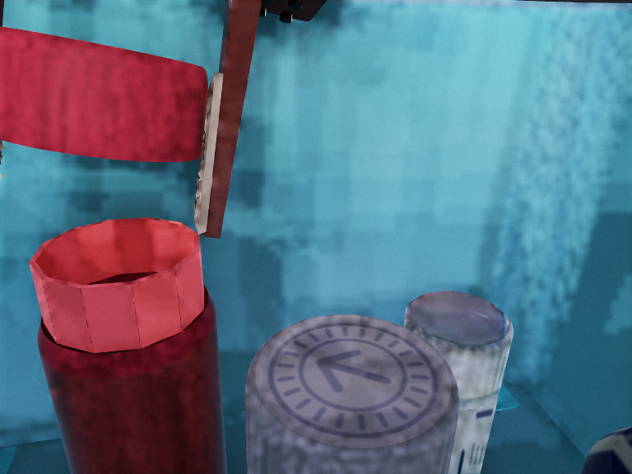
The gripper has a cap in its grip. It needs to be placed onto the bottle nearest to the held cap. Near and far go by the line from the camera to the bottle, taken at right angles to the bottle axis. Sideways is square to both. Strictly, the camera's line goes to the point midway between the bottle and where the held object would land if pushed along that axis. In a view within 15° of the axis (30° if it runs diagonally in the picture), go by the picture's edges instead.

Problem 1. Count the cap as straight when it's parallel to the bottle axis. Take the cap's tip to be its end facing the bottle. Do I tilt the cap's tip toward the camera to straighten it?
No.
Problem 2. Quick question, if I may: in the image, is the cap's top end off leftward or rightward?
It is off 11° rightward.
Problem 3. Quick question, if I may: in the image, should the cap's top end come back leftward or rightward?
It should come back 11° leftward.
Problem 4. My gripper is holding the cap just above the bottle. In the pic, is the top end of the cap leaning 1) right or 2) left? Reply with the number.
1
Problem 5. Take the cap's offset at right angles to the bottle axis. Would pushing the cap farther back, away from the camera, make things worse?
Yes
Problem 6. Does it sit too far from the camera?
Yes.
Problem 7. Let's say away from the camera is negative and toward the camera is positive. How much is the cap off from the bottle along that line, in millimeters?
-2.7 mm
